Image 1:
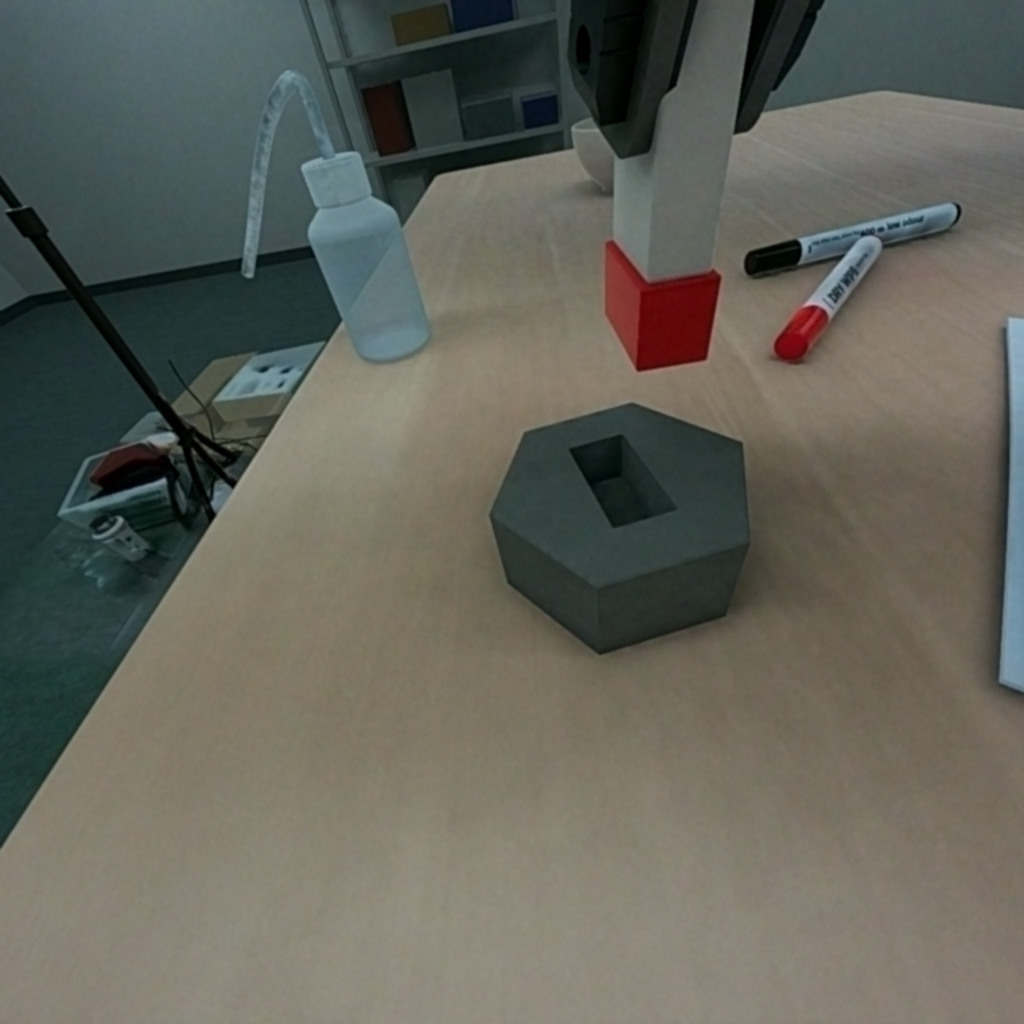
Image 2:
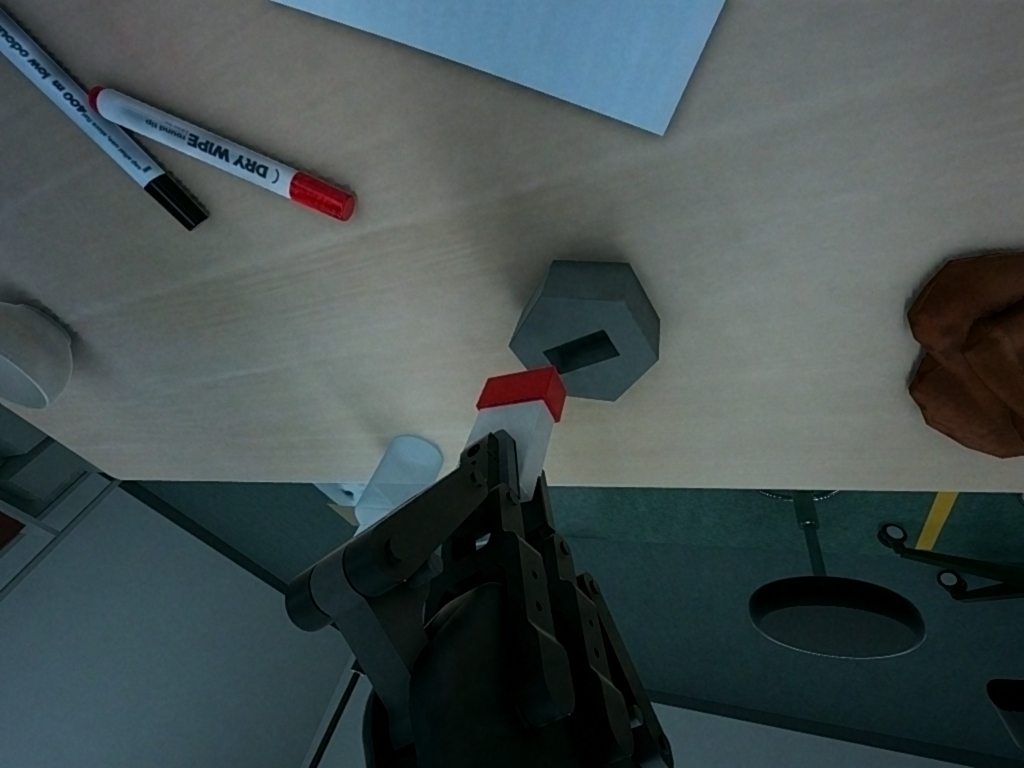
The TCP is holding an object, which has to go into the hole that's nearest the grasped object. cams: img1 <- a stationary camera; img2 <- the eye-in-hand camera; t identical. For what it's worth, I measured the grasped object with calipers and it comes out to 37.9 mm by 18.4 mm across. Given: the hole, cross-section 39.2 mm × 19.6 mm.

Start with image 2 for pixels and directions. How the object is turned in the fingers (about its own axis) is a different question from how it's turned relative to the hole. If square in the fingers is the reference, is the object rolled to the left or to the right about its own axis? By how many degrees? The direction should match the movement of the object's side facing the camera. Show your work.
Across its leading end, its midline runs from (495, 389) to (561, 378)
Square in the fingers, that would run from (499, 395) to (557, 372)
So it's rolled about 13° to the right
Answer: right, 13°
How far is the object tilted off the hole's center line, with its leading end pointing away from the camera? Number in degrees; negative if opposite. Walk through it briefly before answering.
If it were straight, the object would be seen about 47° from end-on
It's seen about 46° from end-on
Its back end leans 47 - 46 = 1° nearer to the camera, so its leading end points further from the camera
Answer: 1
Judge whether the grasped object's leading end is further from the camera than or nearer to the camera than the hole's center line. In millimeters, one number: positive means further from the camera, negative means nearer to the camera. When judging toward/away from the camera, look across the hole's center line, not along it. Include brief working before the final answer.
Image 2: leading end at (526, 384), hole at (580, 353)
Image 1: leading end at (650, 335), hole at (618, 476)
Let g be the gap along the axis, d the offset away from image 2's camera, and s the offset to the right in image 2
s ≈ -23.0 mm
In image 2 it looks 20.9 mm out along the axis: 0.66 g + 0.75 d + 0.05 s = 20.9
In image 1 it looks 8.4 mm across the axis (right is positive): -0.94 d - 0.33 s = 8.4
Solving: g = 34.4 mm, d = -0.9 mm
Answer: -0.9
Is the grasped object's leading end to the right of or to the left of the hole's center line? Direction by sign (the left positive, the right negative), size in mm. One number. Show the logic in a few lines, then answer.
Leading end at (526, 384), hole at (580, 353)
Gap along the axis ≈ 34.7 mm
Pushed straight in, it lands at (540, 341)
Its miss has a component of 41.2 px to the left
Scale that way ≈ 1.79 px/mm
Offset = 41.2 / 1.79 = 23.0 mm
Answer: 23.0
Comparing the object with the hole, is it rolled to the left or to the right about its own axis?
right
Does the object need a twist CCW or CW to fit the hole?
It needs a 9° twist CCW.
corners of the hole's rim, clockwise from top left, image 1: (567, 448), (622, 433), (678, 509), (613, 528)
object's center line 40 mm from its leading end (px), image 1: (664, 163)
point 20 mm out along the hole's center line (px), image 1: (619, 423)
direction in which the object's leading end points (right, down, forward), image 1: [0.14, 0.69, 0.71]
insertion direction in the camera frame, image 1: [0.15, 0.69, 0.71]
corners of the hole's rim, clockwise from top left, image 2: (542, 351), (603, 328), (620, 355), (559, 375)
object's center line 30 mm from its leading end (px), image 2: (512, 428)
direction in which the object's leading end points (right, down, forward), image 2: [0.25, -0.68, 0.69]
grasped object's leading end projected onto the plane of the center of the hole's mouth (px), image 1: (644, 434)
